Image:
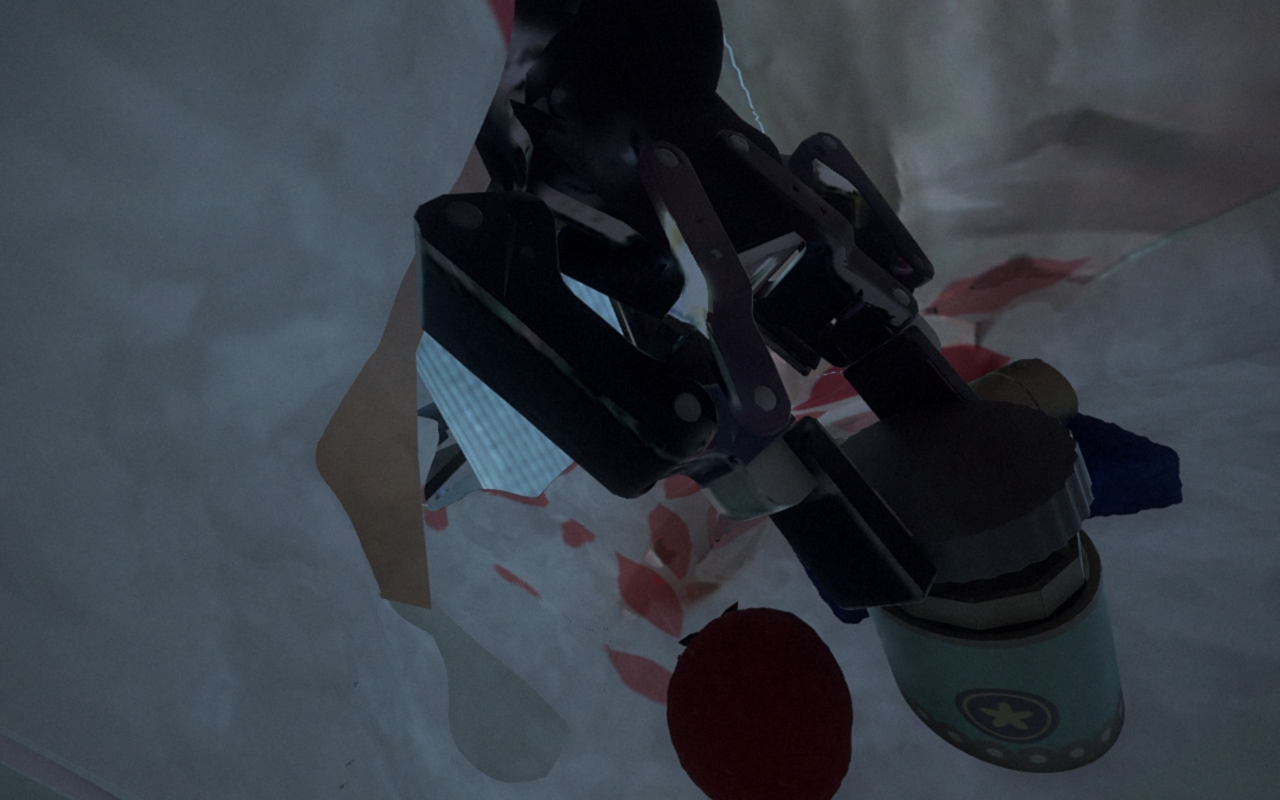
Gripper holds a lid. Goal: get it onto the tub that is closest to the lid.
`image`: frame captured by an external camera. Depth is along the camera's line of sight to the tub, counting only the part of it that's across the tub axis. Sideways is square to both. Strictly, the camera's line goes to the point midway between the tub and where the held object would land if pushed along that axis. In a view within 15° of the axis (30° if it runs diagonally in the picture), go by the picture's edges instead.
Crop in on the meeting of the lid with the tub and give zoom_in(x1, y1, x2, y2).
zoom_in(750, 300, 1140, 690)
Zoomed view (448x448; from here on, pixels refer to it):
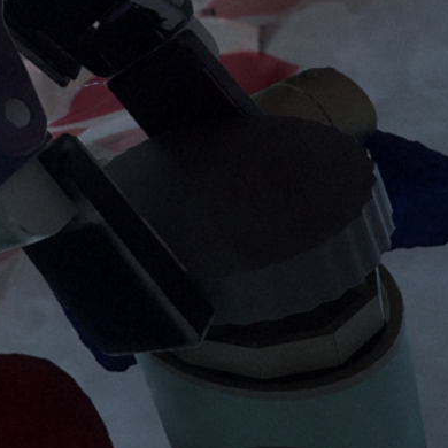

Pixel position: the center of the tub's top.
(229, 257)

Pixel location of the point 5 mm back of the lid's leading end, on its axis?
(208, 205)

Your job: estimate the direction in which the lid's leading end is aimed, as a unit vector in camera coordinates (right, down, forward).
[0.51, 0.83, 0.23]

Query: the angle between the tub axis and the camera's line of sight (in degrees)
48 degrees

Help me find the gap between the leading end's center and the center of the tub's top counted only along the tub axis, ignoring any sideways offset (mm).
8 mm

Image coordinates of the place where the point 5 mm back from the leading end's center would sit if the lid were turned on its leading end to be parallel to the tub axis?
(212, 205)

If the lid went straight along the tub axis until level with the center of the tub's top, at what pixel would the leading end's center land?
(226, 256)

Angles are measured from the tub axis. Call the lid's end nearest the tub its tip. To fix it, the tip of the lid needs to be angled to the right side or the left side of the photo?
It needs to be angled to the left side.

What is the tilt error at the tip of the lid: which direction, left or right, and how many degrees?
Right, 6°

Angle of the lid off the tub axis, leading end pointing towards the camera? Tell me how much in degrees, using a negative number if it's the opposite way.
1

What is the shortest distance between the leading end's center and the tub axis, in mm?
1 mm
